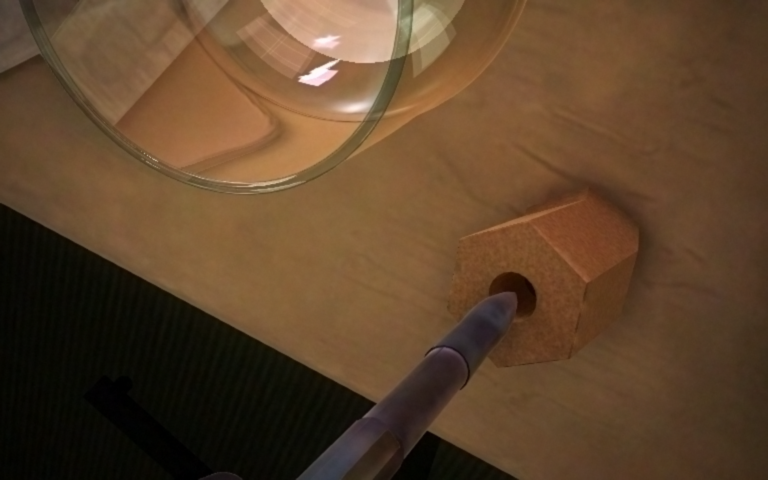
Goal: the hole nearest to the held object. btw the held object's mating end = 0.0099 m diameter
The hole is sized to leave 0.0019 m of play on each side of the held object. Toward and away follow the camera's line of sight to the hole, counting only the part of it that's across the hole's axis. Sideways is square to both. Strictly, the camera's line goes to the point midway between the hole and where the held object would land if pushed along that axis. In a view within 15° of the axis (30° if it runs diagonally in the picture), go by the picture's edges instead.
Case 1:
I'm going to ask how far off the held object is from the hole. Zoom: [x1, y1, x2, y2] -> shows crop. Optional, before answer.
[400, 200, 570, 370]
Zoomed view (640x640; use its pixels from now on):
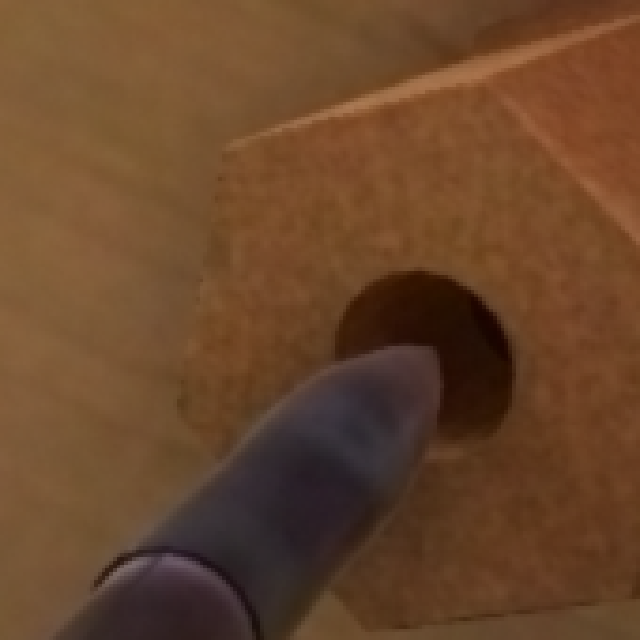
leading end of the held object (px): [428, 356]
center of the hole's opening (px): [422, 366]
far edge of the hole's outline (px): [347, 407]
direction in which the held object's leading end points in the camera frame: [0.42, -0.22, 0.88]
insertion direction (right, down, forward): [0.58, -0.17, 0.80]
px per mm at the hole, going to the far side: 12.6
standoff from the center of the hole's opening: 2.4 mm
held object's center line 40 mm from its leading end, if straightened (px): [123, 524]
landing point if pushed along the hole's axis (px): [443, 348]
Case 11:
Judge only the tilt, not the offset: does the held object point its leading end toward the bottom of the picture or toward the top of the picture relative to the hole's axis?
up
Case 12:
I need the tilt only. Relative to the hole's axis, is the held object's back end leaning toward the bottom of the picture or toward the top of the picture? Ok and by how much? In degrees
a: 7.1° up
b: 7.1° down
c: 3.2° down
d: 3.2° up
b
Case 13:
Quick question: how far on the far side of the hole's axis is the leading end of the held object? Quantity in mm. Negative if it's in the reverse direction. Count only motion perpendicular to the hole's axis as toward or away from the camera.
-2.2
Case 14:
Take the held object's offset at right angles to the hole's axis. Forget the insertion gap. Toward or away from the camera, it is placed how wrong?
Too much toward the camera
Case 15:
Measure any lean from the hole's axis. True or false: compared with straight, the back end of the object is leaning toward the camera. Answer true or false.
true
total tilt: 10.2°
